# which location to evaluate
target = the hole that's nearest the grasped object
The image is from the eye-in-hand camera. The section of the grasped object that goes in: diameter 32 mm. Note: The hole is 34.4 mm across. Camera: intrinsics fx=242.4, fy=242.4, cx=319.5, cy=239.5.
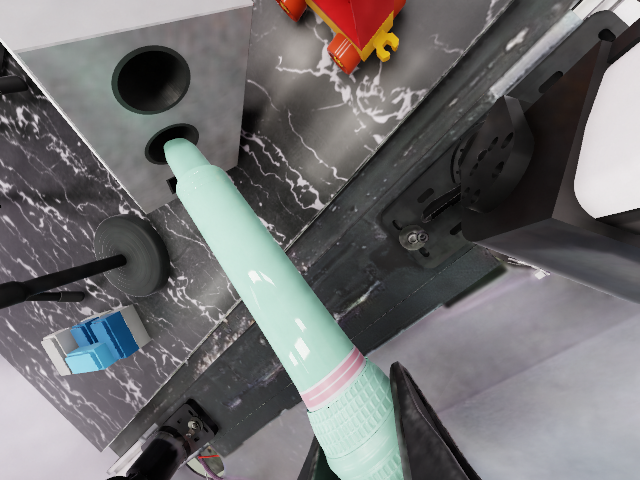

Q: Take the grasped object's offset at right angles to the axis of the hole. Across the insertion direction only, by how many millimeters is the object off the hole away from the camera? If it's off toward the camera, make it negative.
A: -7 mm
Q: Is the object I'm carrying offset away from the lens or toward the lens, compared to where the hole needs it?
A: It's offset toward the lens.
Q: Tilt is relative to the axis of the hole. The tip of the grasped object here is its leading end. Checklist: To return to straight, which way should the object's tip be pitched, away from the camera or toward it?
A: The tip should be pitched 16° toward the camera.
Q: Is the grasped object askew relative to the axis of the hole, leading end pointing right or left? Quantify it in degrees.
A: Right, 5°
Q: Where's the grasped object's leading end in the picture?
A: (176, 146)
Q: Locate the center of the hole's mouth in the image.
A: (173, 145)
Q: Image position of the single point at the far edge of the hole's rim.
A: (182, 156)
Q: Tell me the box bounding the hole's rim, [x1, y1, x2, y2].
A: [148, 126, 195, 162]
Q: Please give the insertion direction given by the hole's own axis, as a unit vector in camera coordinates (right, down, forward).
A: [-0.64, -0.77, -0.04]
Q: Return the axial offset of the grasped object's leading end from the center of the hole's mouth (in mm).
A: 6 mm
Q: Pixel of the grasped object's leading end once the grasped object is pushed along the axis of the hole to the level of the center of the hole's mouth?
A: (170, 139)
